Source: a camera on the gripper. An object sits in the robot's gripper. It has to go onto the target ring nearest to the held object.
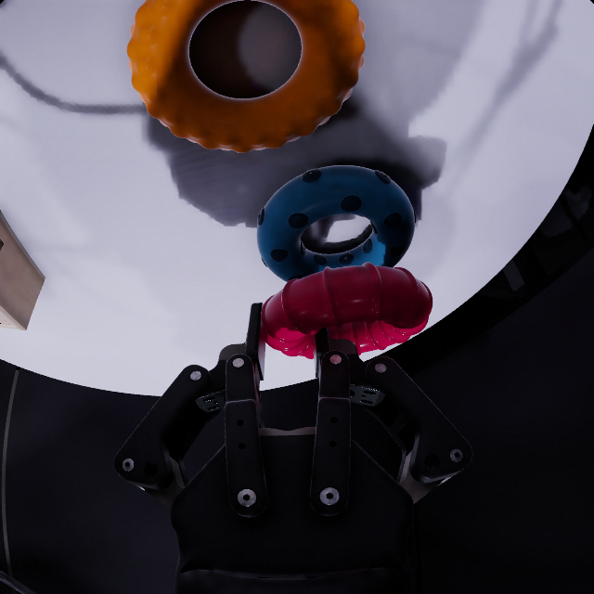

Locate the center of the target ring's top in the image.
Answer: (341, 253)
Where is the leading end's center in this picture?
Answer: (343, 297)
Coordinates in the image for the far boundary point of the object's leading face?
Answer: (349, 319)
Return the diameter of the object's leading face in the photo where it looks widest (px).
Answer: 140
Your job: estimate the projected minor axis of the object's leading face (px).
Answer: 58
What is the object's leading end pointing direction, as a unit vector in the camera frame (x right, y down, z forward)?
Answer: [-0.08, -0.91, 0.41]
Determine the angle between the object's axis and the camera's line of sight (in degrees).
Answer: 67
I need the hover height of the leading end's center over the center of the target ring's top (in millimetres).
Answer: 19.6
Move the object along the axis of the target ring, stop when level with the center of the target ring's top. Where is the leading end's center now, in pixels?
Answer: (338, 269)
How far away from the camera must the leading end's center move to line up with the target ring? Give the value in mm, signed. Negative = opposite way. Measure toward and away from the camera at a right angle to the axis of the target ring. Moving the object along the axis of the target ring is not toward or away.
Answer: -14.0
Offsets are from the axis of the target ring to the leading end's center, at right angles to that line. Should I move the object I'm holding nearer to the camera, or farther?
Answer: I should move it nearer.
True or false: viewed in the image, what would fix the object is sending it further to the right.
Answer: True
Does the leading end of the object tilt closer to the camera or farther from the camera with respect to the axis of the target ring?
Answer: Closer
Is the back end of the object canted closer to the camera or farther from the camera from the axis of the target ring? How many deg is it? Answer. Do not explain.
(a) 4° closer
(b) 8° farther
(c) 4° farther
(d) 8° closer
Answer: b
